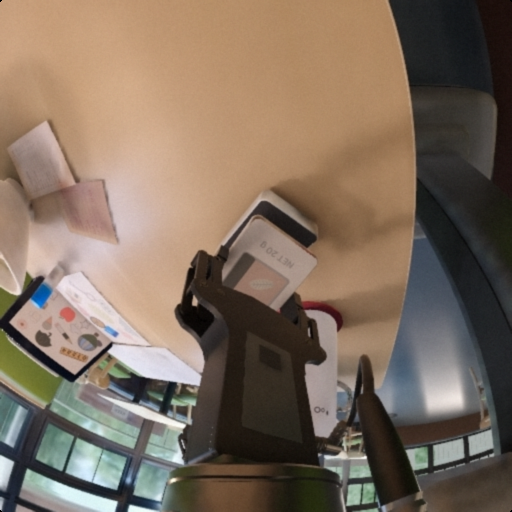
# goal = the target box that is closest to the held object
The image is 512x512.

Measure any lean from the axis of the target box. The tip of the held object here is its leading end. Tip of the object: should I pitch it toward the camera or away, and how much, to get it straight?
Toward, 24°

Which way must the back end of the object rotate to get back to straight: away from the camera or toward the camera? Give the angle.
Away from the camera, 24°

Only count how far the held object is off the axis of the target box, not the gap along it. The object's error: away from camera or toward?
Away from the camera.

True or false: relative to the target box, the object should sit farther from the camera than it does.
False

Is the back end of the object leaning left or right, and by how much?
Right, 6°

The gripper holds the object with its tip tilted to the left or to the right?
The tip is tilted to the left.
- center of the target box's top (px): (261, 249)
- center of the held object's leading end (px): (255, 277)
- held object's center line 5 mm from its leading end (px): (255, 280)
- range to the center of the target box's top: 21.8 cm
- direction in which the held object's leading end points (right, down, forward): [-0.02, -0.35, 0.94]
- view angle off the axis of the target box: 42 deg
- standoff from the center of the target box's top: 28 mm
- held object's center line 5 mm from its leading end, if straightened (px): (254, 282)
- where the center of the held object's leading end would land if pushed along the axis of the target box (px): (260, 255)
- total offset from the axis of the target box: 6 mm
